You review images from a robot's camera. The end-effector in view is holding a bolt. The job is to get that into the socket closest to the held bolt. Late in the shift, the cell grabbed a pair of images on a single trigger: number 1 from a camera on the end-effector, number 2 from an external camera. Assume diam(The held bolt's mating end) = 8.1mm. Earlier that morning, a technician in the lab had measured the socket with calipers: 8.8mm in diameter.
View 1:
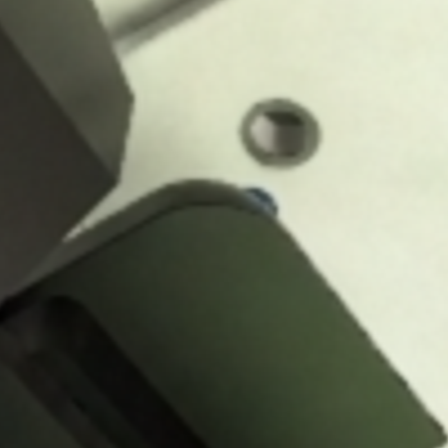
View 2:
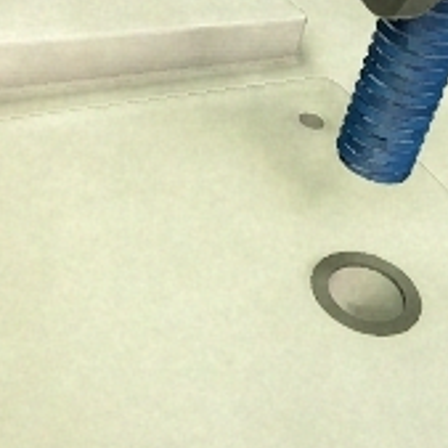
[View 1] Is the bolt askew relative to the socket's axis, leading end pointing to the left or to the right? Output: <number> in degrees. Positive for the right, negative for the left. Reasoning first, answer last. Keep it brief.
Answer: Leading end at x=250, y=209
10 mm back along its center line: x=239, y=248
If it were straight, that would be at x=241, y=248
The difference has a component of 2.2 px to the left
At about 7.19 px/mm, that's 2.2 / 7.19 = 0.3 mm
Its tail end leans asin(0.3 / 10) = 2° that way, so its leading end points to the right
So: 2

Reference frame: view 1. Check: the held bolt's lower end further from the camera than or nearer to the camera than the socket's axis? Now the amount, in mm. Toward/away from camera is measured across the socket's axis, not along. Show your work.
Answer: View 1: leading end at x=250, y=209, socket at x=280, y=134
View 2: leading end at x=373, y=159, socket at x=367, y=291
Let g be the gap along the axis, d the offset away from view 1's camera, and s the offset to the right in view 1
s ≈ -1.9 mm
In view 1 it looks 11.8 mm out along the axis: 0.52 g + 0.85 d + 0.01 s = 11.8
In view 2 it looks 12.3 mm out along the axis: 0.75 g - 0.12 d - 0.65 s = 12.3
Solving: g = 15.5 mm, d = 4.4 mm
So: further, 4.4 mm

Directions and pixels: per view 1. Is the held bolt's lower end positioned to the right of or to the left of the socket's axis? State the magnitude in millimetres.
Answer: left, 1.9 mm
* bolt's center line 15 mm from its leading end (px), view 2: x=423, y=24
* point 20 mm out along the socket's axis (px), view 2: x=430, y=146
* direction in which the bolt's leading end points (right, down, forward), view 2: [-0.28, 0.77, 0.58]
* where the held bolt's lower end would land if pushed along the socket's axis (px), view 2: x=330, y=268
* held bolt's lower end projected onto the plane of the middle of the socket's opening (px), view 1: x=262, y=154

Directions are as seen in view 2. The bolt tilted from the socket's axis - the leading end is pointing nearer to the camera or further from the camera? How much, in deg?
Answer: nearer, 2°
